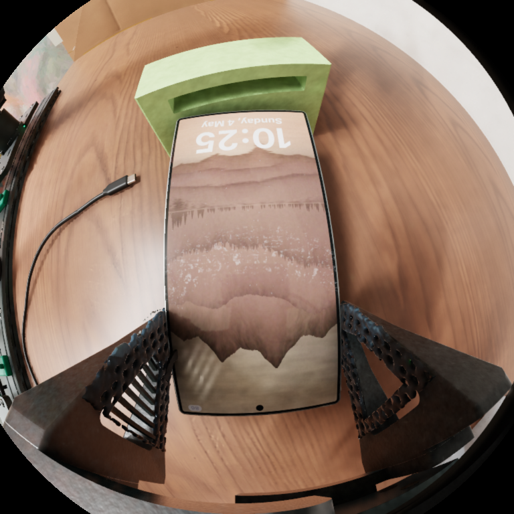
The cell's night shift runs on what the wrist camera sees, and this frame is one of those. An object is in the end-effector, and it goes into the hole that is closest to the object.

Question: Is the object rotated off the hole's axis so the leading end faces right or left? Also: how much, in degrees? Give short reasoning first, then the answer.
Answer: Leading end at (242, 114)
50 mm back along its center line: (244, 182)
If it were straight, that would be at (261, 177)
The difference has a component of 18.4 px left
At about 2.04 px/mm, that's 18.4 / 2.04 = 9.0 mm
Its back end leans asin(9.0 / 50) = 10° that way, so its leading end points right
=> Right, 10°
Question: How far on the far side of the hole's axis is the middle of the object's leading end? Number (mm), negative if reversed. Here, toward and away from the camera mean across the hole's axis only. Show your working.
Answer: Leading end at (242, 114), hole at (239, 89)
Gap along the axis ≈ 7.7 mm
Pushed straight in, it lands at (240, 107)
Its miss has a component of 17.2 px away from the camera
Scale that way ≈ 1.24 px/mm
Offset = 17.2 / 1.24 = 13.9 mm
=> +13.9
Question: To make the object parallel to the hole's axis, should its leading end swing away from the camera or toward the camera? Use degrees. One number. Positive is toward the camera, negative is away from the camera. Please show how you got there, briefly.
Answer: Leading end at (242, 114)
50 mm back along its center line: (244, 182)
If it were straight, that would be at (261, 177)
The difference has a component of 1.5 px away from the camera
At about 1.08 px/mm, that's 1.5 / 1.08 = 1.4 mm
Its back end leans asin(1.4 / 50) = 2° that way, so its leading end points toward the camera
=> -2
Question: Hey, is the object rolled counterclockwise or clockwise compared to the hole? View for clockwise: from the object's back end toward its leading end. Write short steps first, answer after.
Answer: Across its leading end, its midline runs from (181, 121) to (304, 115)
Matched to the hole, that would run from (182, 122) to (304, 113)
So it's rolled about 2° clockwise
=> Clockwise
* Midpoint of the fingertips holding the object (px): (253, 317)
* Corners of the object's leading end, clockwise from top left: (179, 116), (305, 110), (302, 119), (183, 125)
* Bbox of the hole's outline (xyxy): [167, 76, 307, 114]
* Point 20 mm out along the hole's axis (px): (245, 108)
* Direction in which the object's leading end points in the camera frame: [-0.05, -0.99, 0.15]
